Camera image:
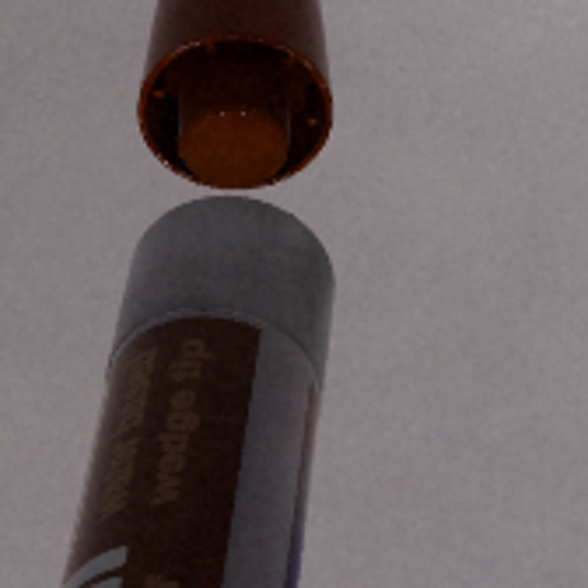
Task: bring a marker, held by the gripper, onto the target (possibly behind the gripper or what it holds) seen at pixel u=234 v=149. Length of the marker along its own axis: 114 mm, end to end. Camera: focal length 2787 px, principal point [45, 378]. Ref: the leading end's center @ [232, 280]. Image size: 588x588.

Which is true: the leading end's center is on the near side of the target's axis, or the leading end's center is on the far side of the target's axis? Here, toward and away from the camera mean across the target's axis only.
near side
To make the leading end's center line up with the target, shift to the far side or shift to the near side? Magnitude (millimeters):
far side, 2.8 mm
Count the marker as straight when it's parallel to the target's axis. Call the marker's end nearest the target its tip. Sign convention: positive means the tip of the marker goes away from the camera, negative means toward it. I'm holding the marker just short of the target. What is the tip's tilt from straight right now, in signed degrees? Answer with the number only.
6
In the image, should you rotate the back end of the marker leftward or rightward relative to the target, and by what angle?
Rightward, 5°
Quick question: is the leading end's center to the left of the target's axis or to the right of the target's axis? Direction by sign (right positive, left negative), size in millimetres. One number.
+0.2
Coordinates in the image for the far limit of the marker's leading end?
[229, 363]
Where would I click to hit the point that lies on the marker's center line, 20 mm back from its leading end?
[207, 424]
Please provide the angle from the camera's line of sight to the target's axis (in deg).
38°
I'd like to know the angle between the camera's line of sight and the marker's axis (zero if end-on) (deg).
35°
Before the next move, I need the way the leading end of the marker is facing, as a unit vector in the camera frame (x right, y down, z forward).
[0.15, -0.60, 0.79]
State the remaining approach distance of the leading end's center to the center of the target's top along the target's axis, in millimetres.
21.6 mm
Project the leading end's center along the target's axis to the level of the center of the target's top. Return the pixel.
[236, 125]
